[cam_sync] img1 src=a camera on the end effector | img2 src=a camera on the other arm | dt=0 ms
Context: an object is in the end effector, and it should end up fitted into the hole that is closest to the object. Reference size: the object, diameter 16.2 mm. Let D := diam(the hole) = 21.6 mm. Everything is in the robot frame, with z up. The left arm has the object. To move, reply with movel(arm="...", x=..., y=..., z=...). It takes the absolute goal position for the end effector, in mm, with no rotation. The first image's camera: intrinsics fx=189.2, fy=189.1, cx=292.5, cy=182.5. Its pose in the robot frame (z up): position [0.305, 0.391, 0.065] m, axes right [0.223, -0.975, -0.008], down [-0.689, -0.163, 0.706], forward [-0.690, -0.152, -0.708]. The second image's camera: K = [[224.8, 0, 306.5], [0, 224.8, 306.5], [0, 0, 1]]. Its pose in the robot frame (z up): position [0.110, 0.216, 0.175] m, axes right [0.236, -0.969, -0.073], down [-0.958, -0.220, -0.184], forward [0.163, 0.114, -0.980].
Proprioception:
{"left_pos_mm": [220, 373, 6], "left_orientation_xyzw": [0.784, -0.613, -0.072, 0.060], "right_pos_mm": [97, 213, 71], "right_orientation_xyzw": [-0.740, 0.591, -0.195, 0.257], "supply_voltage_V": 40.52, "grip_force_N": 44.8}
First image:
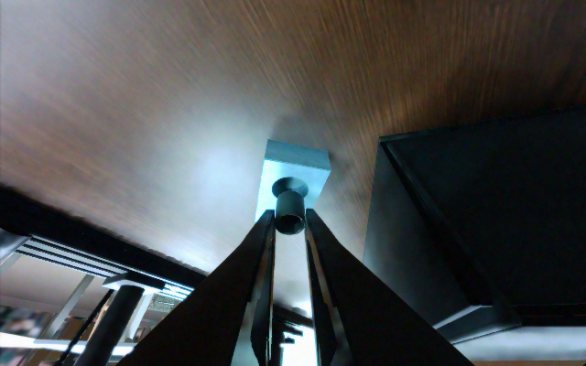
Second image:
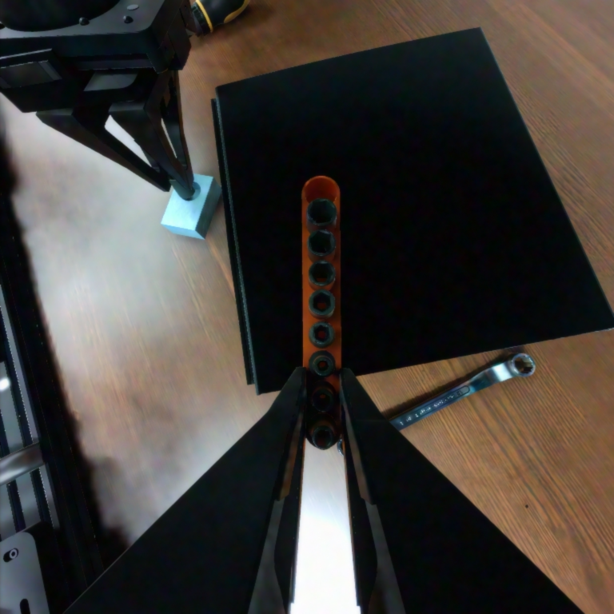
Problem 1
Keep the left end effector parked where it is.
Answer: movel(arm="left", x=220, y=373, z=6)
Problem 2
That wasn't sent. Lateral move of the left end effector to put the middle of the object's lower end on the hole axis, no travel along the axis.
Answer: movel(arm="left", x=225, y=374, z=6)
